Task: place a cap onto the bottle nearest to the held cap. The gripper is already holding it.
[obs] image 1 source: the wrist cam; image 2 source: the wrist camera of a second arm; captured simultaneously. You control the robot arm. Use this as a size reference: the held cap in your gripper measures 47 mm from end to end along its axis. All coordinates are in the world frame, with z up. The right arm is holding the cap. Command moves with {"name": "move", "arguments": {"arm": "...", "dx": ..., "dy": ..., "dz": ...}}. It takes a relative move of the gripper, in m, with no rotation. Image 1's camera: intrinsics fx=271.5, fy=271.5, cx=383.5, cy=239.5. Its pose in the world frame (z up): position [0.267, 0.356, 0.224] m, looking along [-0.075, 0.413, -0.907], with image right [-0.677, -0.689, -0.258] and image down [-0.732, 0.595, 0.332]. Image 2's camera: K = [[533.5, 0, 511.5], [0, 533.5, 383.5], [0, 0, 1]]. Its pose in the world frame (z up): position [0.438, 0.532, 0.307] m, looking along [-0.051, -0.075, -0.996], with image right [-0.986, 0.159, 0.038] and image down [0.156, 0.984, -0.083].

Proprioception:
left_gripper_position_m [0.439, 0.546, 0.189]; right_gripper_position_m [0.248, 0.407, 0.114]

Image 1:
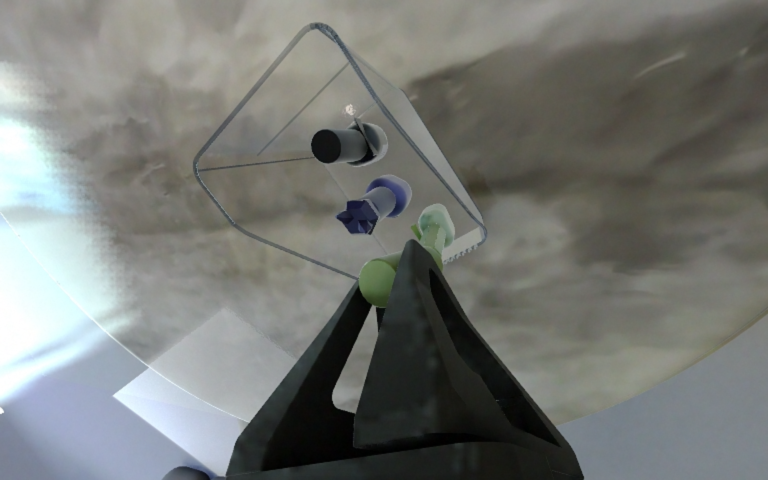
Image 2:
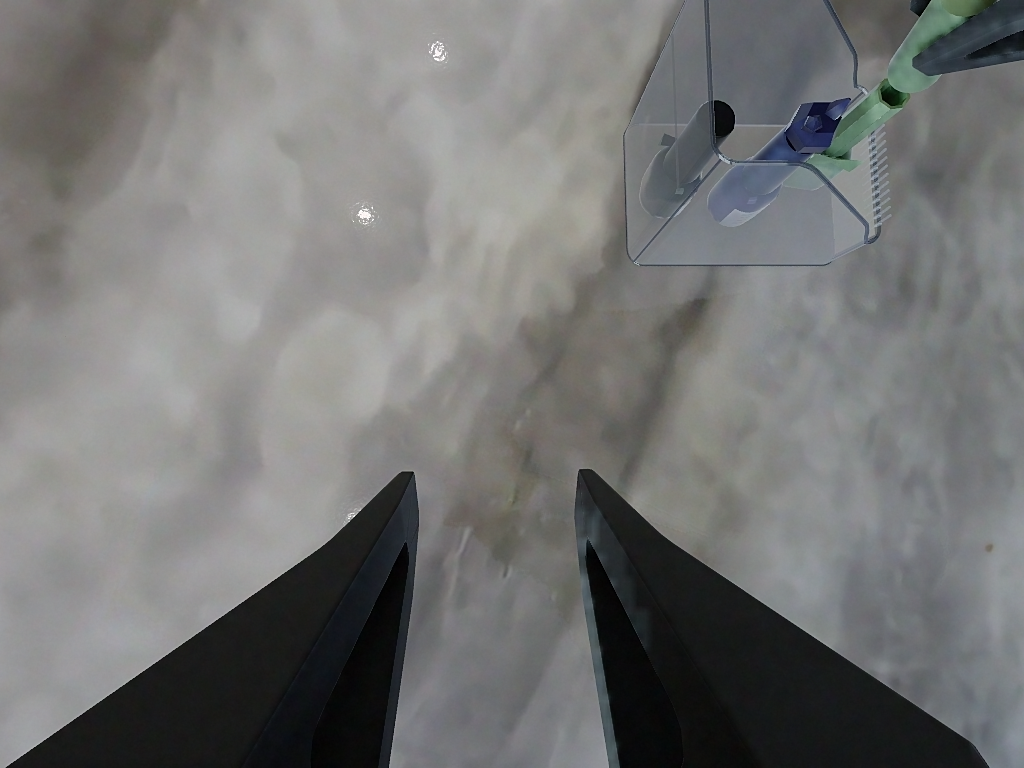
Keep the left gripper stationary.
{"name": "move", "arguments": {"arm": "left", "dx": 0.000, "dy": 0.000, "dz": 0.000}}

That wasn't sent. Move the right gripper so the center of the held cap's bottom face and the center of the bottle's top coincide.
{"name": "move", "arguments": {"arm": "right", "dx": -0.002, "dy": 0.001, "dz": -0.015}}
